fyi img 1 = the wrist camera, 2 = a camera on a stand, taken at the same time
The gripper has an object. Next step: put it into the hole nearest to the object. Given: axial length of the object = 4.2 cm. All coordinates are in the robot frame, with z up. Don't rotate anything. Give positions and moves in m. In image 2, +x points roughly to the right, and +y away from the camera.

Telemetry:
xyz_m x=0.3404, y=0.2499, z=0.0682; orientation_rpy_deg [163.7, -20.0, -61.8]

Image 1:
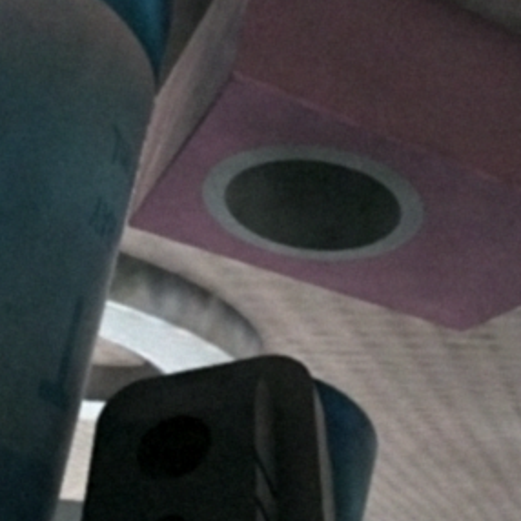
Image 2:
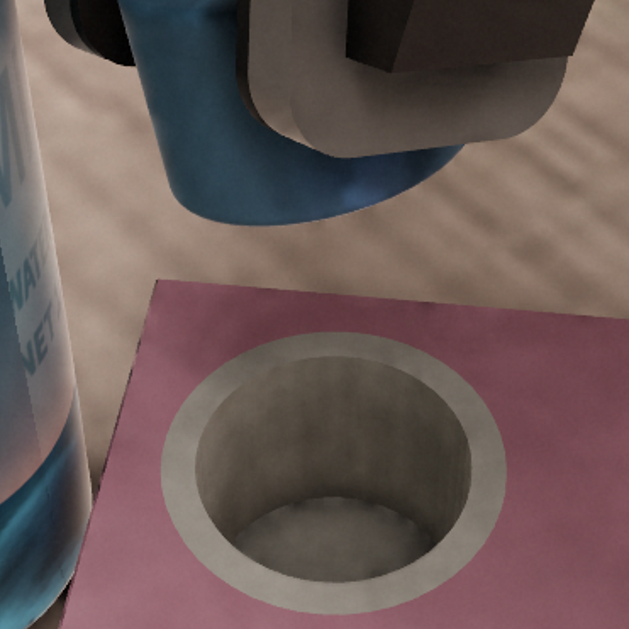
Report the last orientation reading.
[163.7, -20.0, -61.8]
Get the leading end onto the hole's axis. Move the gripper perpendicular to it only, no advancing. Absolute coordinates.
x=0.3409, y=0.2459, z=0.0682
